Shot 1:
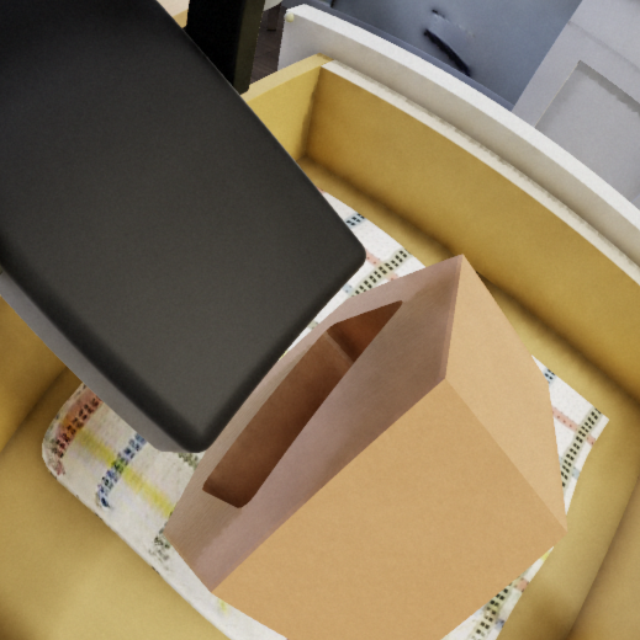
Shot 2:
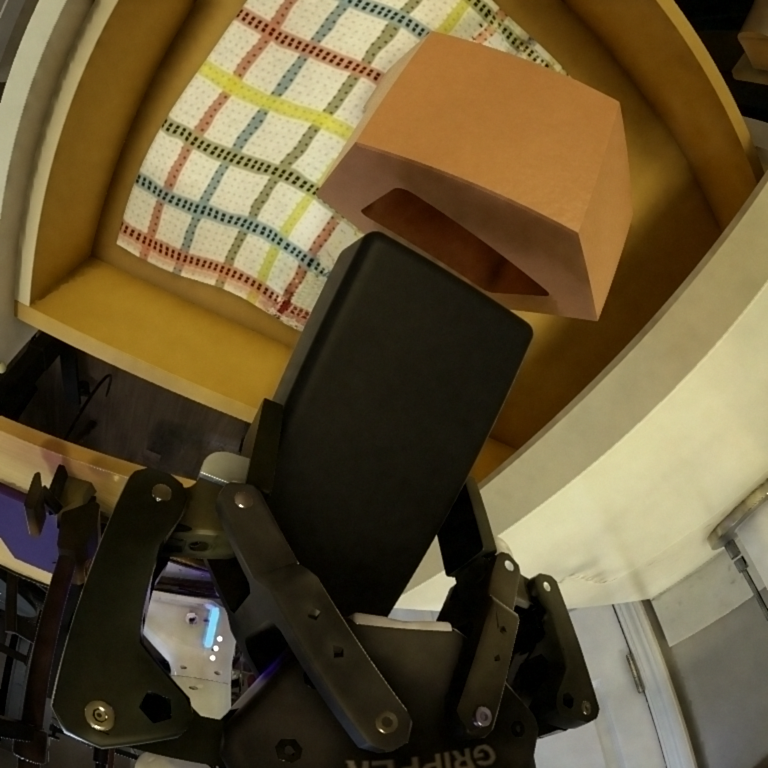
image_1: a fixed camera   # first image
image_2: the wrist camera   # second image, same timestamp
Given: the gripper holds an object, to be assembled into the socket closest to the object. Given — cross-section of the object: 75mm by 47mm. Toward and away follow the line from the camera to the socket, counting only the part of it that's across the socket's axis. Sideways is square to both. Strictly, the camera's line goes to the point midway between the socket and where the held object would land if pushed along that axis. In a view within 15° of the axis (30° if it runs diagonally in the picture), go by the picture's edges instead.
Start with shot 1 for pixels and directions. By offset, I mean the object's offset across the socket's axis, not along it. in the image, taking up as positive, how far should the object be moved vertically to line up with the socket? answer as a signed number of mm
-2 mm

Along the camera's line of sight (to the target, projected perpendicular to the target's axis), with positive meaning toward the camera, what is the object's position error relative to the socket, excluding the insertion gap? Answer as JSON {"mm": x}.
{"mm": 2}

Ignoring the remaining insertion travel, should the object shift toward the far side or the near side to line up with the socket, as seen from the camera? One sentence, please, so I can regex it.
It should shift toward the far side.
